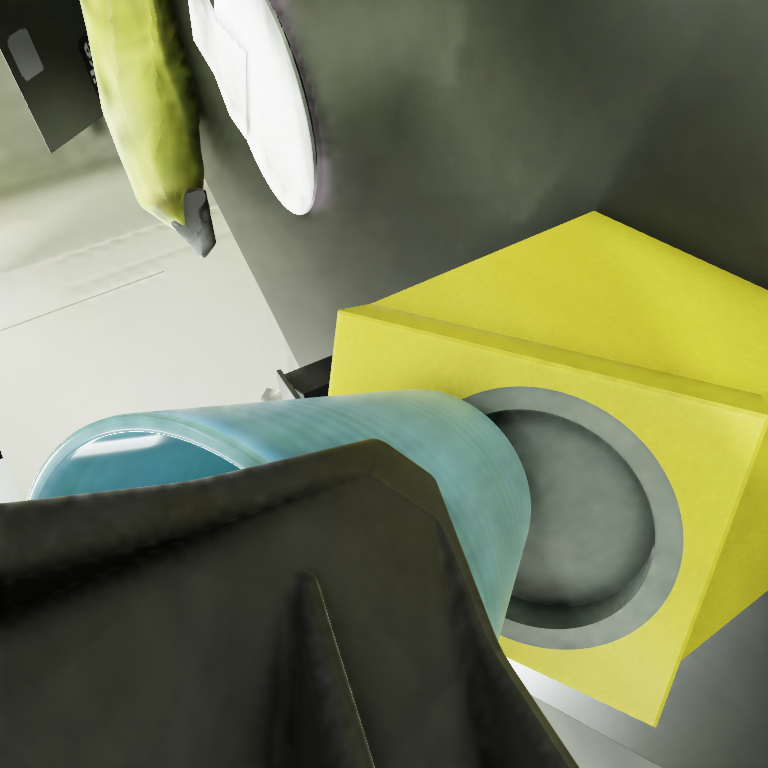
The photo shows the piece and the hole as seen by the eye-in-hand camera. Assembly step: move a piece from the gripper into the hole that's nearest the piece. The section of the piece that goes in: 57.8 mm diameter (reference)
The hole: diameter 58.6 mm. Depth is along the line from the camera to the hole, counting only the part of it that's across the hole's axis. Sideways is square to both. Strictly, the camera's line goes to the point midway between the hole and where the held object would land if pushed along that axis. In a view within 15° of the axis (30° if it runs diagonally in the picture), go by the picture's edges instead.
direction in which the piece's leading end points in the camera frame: [0.48, -0.18, 0.86]
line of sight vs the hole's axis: 29°
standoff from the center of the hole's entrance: 5 mm
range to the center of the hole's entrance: 15.3 cm
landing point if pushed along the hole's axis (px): (435, 484)

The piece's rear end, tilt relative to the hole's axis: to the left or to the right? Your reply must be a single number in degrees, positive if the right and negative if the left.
-2
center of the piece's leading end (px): (428, 490)
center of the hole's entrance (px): (527, 522)
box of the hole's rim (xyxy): [421, 409, 655, 629]
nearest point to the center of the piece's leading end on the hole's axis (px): (522, 530)
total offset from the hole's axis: 26 mm
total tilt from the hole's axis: 2°
